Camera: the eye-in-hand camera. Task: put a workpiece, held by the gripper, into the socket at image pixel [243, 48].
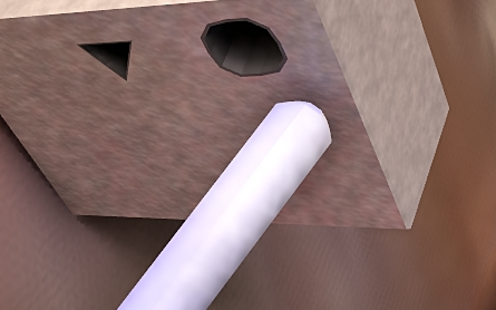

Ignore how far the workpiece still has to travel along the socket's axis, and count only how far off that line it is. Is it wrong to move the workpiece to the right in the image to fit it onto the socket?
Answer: Yes
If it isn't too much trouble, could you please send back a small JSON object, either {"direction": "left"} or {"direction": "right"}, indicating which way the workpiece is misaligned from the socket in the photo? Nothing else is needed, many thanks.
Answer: {"direction": "right"}
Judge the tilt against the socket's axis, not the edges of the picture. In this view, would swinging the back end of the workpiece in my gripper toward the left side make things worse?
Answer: Yes
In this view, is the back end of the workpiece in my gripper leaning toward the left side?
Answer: Yes
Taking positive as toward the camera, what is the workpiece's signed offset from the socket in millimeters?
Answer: -4.2 mm
